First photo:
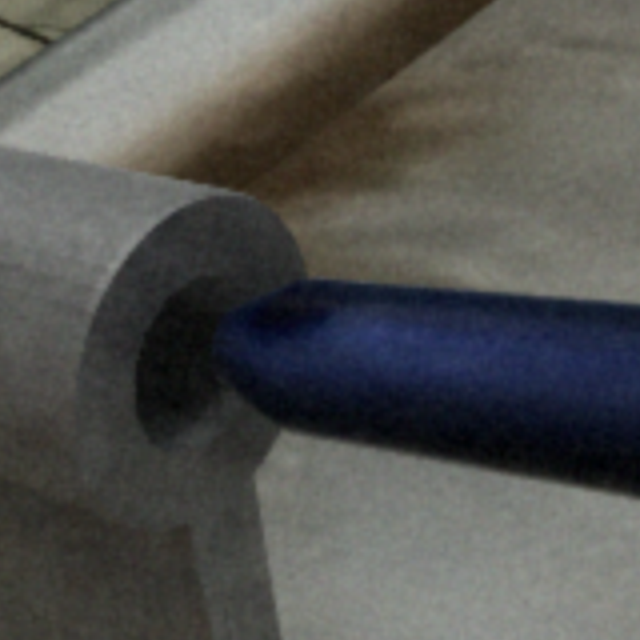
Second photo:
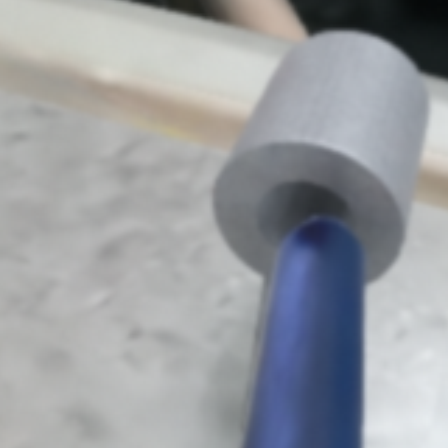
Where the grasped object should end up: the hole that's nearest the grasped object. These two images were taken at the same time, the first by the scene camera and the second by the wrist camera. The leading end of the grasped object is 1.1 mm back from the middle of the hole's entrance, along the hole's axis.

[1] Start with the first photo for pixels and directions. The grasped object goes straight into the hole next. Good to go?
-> No. Swing the grasped object's rear end 8° toward the bottom of the picture and 4° nearer to the camera, pivoting on its leading end. Move the grasped object 1.9 mm toward the bottom of the picture and 1.5 mm nearer to the camera. Then guide it straight in.
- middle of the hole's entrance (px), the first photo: x=197, y=365
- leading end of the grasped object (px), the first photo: x=234, y=346
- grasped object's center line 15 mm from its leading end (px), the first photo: x=464, y=376
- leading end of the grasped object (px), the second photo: x=324, y=232
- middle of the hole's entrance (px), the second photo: x=306, y=223
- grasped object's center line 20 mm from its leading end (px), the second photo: x=312, y=361
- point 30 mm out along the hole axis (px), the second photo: x=232, y=429
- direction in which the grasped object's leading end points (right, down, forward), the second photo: [0.04, -0.56, 0.83]
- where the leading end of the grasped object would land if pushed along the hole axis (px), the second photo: x=326, y=226
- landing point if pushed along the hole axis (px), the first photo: x=220, y=342
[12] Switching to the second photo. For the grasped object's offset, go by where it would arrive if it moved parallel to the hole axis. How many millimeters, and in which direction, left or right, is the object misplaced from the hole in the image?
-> 2.3 mm, right
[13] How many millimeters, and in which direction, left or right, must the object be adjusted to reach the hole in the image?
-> 2.3 mm, left
